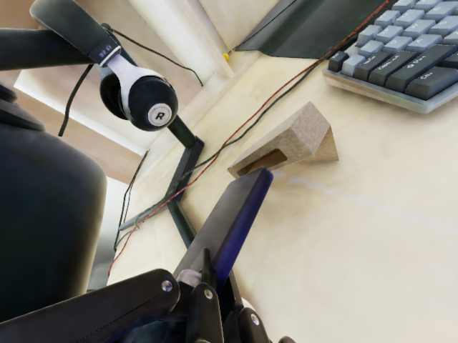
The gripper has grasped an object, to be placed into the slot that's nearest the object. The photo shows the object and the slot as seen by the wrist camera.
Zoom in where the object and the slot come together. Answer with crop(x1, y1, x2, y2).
crop(170, 110, 340, 280)
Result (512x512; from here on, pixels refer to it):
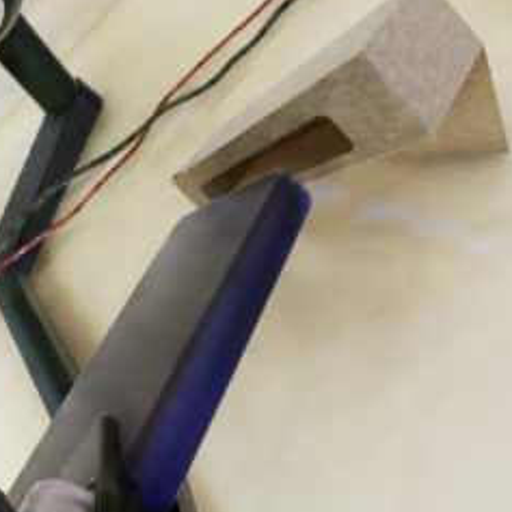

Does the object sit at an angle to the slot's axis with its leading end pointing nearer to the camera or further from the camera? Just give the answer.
nearer

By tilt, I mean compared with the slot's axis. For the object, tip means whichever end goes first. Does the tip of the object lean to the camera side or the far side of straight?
It leans to the camera side, by 3°.

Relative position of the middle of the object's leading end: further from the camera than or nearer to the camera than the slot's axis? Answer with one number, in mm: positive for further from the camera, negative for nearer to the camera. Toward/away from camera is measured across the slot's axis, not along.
1.5

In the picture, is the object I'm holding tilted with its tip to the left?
Yes

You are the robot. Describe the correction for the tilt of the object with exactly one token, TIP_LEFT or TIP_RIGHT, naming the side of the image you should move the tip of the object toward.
TIP_RIGHT

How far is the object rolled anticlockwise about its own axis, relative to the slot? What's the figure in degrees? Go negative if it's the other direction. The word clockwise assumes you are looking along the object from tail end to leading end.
1
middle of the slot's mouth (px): [257, 171]
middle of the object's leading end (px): [234, 203]
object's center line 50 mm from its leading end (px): [163, 328]
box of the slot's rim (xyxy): [201, 120, 350, 204]
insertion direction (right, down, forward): [0.60, -0.67, 0.44]
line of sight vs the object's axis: 65°
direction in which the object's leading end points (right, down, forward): [0.50, -0.77, 0.40]

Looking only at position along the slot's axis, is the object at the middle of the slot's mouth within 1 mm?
no
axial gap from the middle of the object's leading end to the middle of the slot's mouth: 16.2 mm
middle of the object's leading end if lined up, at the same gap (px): [234, 200]
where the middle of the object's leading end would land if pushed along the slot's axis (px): [257, 174]
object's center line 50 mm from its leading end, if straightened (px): [146, 313]
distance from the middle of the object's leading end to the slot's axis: 1.7 mm
